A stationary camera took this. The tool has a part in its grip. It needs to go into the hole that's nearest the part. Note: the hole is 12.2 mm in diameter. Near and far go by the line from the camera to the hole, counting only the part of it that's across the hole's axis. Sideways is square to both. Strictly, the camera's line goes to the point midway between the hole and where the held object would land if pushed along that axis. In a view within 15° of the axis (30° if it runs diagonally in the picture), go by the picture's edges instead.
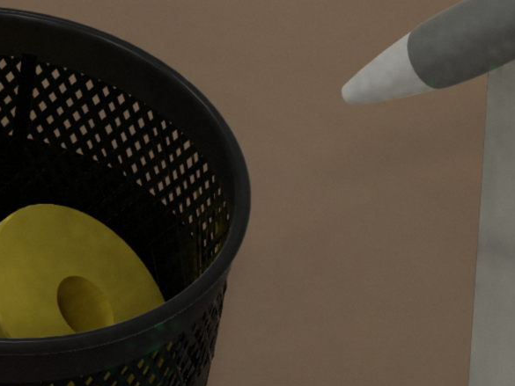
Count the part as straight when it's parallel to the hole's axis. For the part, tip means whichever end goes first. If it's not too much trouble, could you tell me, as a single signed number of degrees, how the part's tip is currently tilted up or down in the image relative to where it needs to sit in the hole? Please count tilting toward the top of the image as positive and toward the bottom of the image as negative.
+9°
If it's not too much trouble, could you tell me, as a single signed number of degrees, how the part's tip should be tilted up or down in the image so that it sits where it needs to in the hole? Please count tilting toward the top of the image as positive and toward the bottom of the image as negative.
-9°
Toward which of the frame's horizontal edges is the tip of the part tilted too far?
Toward the top edge
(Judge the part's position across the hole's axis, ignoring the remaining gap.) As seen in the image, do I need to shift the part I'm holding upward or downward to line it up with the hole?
downward
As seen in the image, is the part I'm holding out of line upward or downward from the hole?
upward
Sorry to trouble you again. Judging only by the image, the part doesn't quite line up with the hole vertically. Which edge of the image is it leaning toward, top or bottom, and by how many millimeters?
Top, 3.5 mm
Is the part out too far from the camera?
No
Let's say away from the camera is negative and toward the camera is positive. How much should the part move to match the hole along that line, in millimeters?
-2.2 mm
